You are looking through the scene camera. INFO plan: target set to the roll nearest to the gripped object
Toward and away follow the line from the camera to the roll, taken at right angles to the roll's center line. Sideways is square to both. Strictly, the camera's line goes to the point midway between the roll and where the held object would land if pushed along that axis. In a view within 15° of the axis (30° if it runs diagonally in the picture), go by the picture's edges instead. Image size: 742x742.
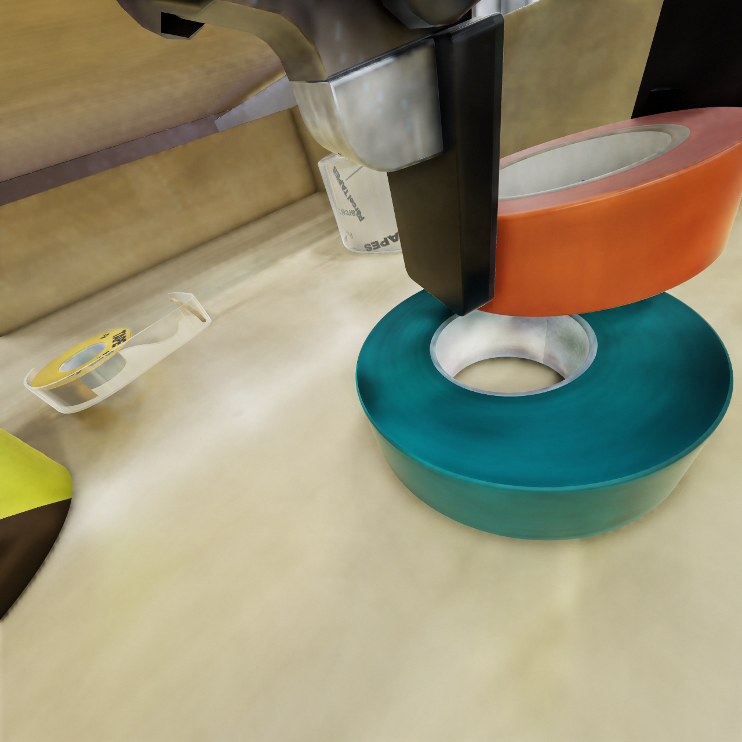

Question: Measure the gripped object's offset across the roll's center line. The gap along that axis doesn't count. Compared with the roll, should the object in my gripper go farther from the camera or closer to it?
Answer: It should go closer to the camera.
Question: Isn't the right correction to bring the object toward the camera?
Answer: Yes
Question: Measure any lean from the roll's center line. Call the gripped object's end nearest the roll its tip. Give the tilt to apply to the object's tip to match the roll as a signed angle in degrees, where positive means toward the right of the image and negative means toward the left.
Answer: -5°
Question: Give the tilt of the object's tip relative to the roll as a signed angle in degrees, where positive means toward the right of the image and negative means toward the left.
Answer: +5°
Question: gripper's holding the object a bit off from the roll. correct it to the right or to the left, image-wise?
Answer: to the left
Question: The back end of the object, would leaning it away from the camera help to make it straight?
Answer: No
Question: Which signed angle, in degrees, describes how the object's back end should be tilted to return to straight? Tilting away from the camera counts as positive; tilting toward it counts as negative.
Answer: -2°
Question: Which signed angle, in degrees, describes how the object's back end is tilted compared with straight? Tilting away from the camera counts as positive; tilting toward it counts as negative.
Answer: +2°
